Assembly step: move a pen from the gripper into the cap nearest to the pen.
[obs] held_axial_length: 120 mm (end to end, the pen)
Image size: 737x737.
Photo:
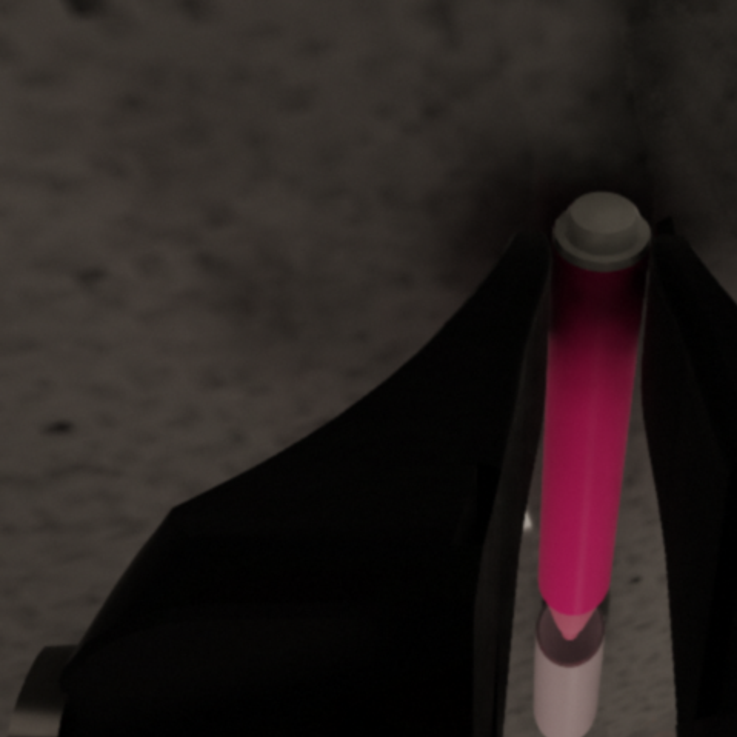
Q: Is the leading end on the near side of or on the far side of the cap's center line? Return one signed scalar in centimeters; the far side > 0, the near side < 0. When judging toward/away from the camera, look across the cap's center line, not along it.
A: -0.2
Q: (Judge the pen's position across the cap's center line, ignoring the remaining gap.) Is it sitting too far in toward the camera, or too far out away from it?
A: Too far in toward the camera
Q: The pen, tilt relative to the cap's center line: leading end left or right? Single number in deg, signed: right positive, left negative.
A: 0
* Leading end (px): (569, 633)
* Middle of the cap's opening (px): (570, 627)
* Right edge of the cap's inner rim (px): (601, 628)
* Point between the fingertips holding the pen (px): (597, 283)
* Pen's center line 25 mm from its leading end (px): (574, 569)
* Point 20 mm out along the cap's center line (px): (573, 576)
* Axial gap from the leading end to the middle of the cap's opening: 0.1 cm
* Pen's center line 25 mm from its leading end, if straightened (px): (573, 569)
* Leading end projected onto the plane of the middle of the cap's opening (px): (569, 636)
